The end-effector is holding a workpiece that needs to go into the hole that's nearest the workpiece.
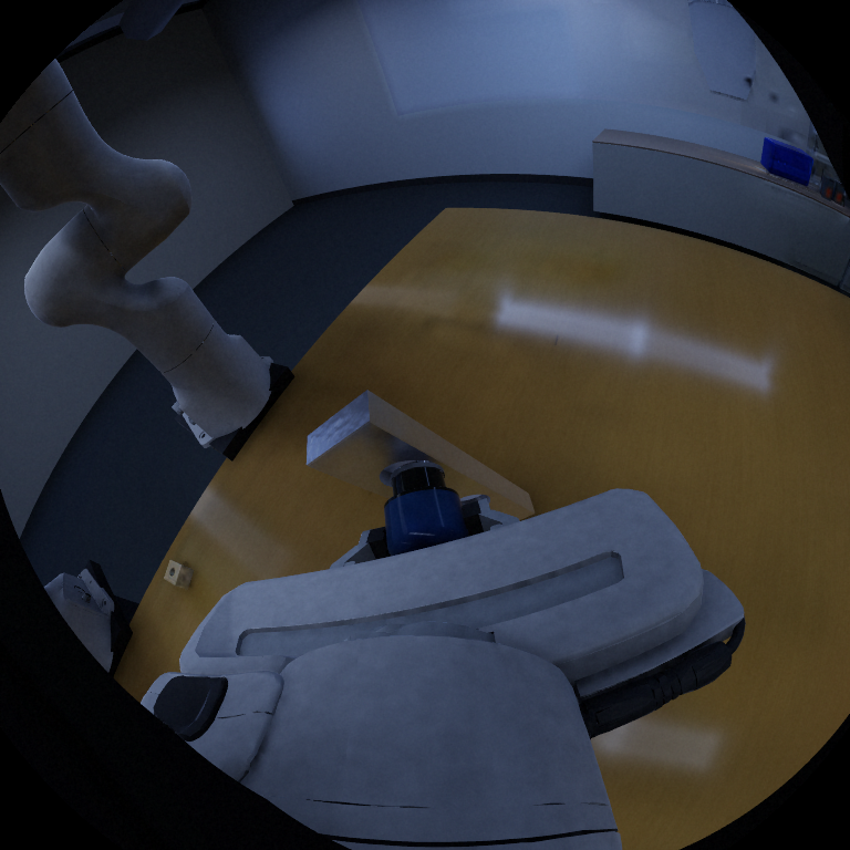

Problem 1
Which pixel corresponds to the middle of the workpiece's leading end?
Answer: [416, 473]
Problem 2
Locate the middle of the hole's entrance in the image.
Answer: [405, 474]
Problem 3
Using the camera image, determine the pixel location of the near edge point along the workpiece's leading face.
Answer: [415, 460]
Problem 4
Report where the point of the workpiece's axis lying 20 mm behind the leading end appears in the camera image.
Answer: [422, 504]
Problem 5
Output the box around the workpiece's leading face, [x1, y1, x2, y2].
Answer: [391, 460, 441, 485]
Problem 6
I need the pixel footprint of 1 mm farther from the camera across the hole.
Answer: 0.8
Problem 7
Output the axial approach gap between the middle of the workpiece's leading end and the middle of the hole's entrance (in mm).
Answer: 6.2
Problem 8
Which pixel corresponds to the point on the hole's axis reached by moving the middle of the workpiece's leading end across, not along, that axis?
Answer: [406, 483]
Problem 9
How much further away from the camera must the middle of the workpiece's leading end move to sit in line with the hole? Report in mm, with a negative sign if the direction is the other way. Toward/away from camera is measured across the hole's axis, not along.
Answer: 10.7
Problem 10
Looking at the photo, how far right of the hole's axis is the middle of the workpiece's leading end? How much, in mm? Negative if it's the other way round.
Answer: 6.8
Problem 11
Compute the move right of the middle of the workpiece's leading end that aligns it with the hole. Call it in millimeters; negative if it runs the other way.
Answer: -6.8
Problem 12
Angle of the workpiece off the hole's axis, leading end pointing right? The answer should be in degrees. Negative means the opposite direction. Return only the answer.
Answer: 0
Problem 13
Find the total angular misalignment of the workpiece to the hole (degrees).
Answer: 1
